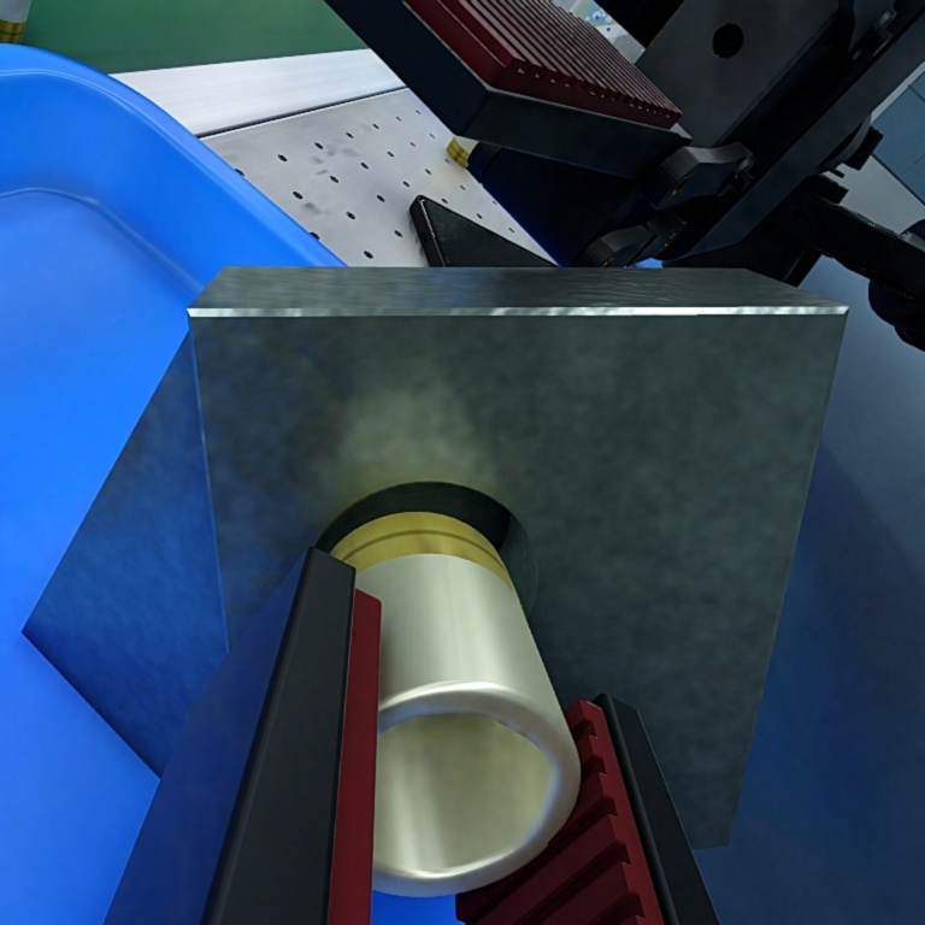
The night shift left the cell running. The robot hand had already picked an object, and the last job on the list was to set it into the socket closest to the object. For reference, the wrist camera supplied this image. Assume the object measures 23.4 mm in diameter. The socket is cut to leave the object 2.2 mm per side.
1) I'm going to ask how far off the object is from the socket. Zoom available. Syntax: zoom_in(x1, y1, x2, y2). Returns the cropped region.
zoom_in(170, 355, 740, 925)
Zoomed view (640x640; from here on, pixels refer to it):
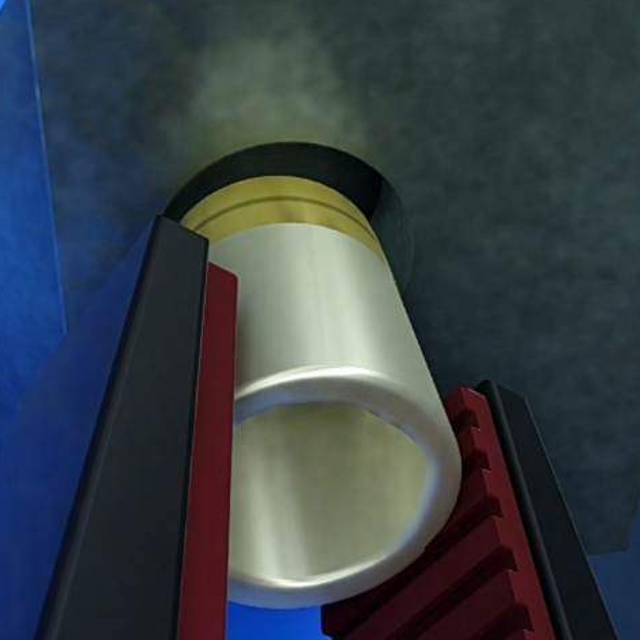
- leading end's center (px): [271, 273]
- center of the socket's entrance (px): [284, 261]
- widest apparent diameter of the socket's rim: 265 px
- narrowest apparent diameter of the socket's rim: 224 px
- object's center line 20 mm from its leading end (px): [293, 406]
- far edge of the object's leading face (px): [285, 361]
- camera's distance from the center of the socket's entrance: 9.3 cm
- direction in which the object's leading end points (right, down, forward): [-0.15, -0.39, 0.91]
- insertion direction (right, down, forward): [-0.13, -0.40, 0.91]
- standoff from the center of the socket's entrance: 1 mm
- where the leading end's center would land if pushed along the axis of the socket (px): [271, 268]
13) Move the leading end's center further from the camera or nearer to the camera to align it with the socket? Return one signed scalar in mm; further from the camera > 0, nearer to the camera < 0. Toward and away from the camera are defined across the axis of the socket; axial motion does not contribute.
-1
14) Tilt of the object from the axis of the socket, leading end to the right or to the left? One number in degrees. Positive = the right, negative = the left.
-1
